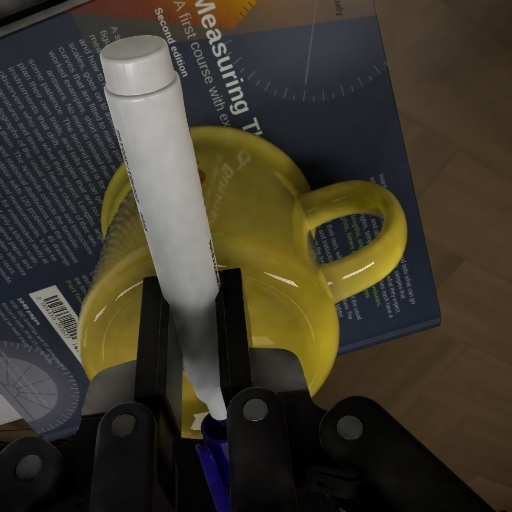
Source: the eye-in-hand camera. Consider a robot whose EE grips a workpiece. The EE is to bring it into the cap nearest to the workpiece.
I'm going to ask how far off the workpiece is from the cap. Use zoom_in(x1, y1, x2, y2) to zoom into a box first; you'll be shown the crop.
zoom_in(140, 330, 290, 480)
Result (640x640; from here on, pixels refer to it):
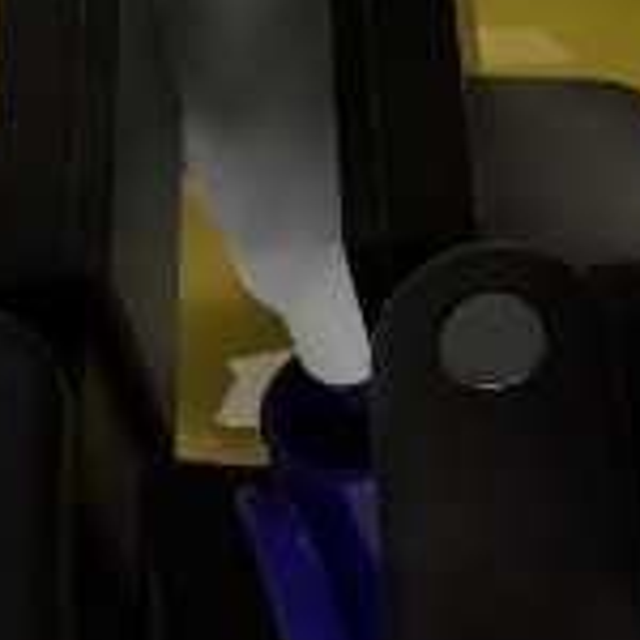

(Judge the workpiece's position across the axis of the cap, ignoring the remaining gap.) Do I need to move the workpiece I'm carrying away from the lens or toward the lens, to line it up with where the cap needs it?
I need to move it away from the lens.

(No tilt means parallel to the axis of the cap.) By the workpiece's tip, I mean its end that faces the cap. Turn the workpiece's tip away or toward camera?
toward

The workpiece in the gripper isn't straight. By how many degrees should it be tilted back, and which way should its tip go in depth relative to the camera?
7°, tip toward the camera
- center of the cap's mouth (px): x=355, y=401
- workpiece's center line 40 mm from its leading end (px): x=275, y=48
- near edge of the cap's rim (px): x=371, y=465
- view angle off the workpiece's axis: 35 degrees
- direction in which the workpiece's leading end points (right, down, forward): [0.10, 0.76, 0.64]
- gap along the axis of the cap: 7.6 mm
